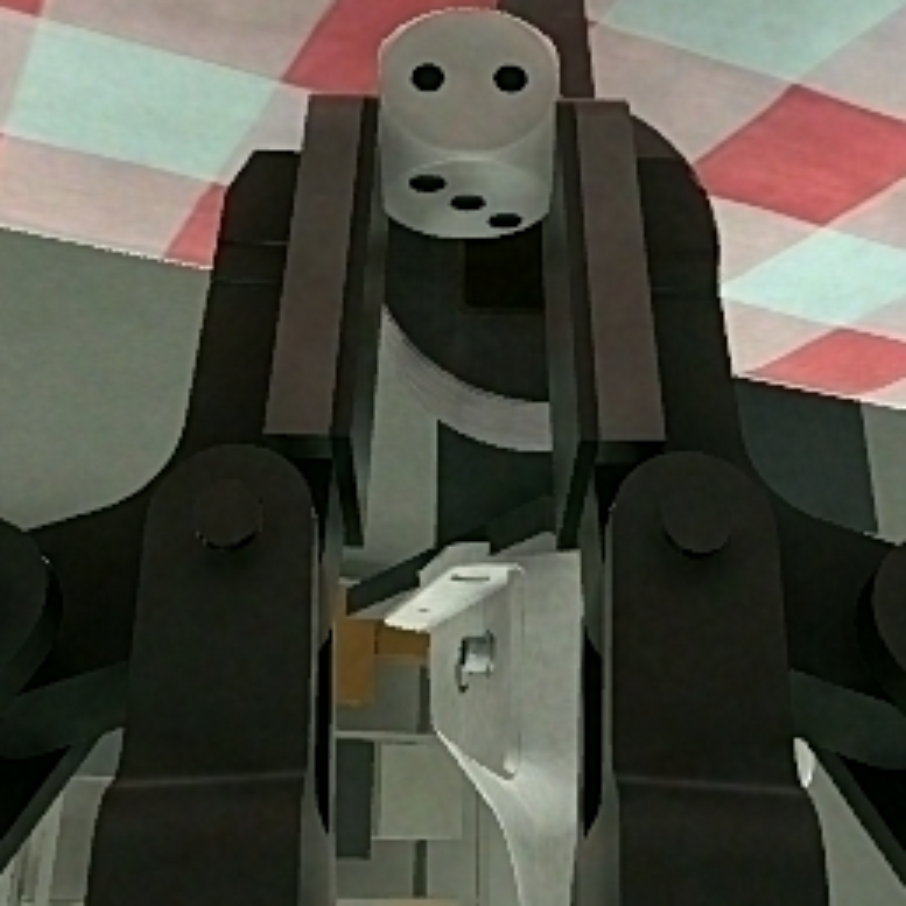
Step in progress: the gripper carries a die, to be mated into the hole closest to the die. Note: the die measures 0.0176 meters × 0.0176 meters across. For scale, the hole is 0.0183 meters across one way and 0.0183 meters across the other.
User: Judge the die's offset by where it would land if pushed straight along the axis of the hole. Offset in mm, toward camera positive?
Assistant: -1.7 mm
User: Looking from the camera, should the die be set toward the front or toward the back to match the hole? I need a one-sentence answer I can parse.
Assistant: It should be set toward the front.
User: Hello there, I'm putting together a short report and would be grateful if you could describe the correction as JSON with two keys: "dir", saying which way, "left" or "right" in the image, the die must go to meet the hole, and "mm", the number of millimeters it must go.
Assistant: {"dir": "right", "mm": 9.5}
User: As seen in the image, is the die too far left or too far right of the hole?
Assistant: Too far left
